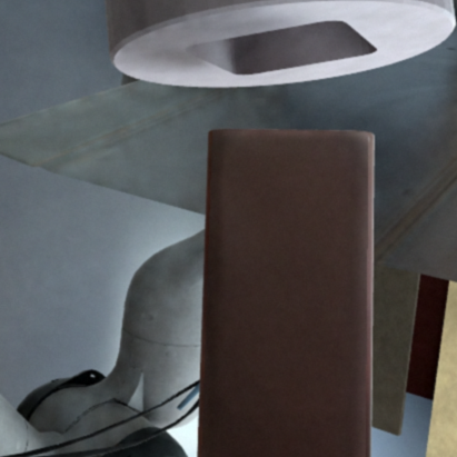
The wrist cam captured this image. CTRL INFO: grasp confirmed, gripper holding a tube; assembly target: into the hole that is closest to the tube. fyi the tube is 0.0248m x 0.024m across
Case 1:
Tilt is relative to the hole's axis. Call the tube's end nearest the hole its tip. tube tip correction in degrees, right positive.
-7
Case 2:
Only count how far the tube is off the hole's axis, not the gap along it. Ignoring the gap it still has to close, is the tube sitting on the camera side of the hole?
No
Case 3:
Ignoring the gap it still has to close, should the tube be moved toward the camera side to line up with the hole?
Yes
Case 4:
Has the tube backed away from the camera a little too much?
Yes
